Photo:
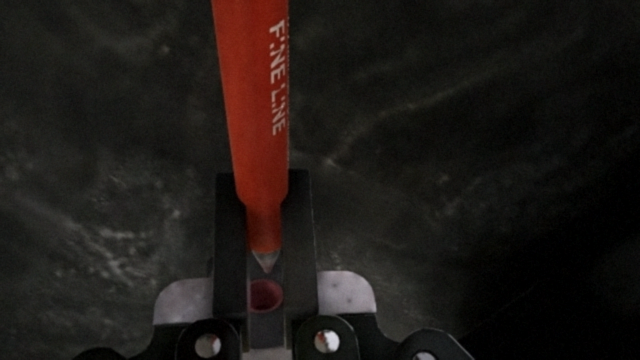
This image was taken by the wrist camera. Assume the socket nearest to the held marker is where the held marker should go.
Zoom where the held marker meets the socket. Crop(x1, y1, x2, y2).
crop(160, 170, 340, 350)
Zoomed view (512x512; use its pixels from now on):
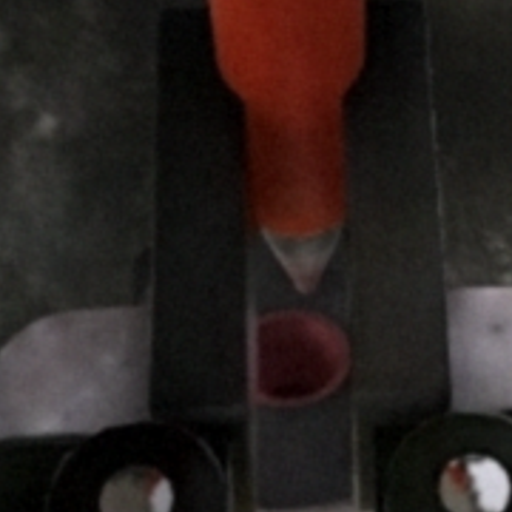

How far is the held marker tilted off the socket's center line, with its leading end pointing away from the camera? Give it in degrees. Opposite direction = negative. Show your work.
If it were straight, the held marker would be seen about 42° from end-on
It's seen about 26° from end-on
Its rear end leans 42 - 26 = 16° towards the camera, so its leading end points away from the camera
Answer: +16

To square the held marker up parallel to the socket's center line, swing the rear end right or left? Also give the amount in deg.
Right, 1 degree

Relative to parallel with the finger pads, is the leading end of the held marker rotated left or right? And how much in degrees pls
Right, 1 degree
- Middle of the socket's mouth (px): (289, 356)
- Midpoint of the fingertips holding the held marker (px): (295, 76)
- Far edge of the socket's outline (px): (288, 317)
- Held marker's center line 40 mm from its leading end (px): (292, 75)
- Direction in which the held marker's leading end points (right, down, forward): [-0.04, 0.57, 0.82]
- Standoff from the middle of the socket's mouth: 10.6 mm
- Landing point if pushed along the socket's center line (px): (309, 355)
